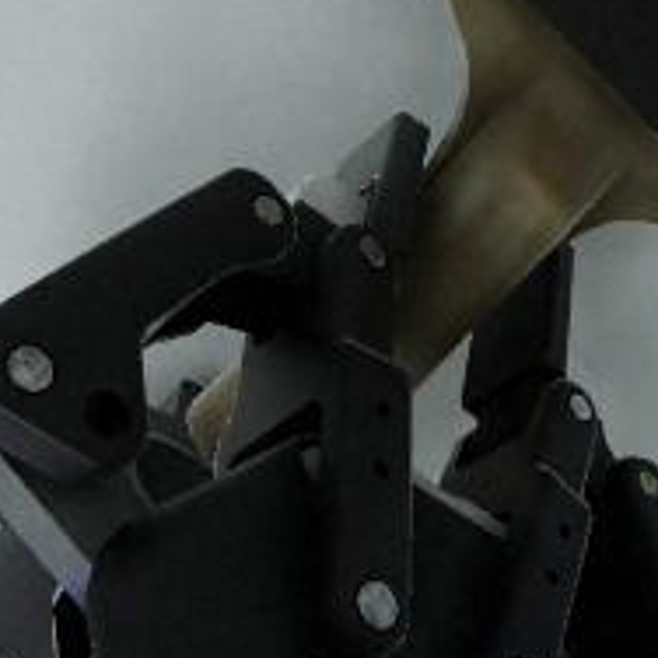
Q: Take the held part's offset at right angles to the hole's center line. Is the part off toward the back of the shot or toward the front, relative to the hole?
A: Toward the back

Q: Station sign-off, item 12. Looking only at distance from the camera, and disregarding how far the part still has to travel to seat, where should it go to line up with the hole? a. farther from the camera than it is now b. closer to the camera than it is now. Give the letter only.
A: b

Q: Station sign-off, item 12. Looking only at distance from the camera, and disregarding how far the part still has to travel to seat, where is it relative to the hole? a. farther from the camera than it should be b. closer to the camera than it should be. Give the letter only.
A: a

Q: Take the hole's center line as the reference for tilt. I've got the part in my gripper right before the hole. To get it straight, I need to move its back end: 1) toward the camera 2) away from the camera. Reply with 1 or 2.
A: 2

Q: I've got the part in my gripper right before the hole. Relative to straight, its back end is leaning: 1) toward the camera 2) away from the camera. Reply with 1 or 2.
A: 1

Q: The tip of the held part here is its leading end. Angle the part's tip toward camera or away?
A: toward
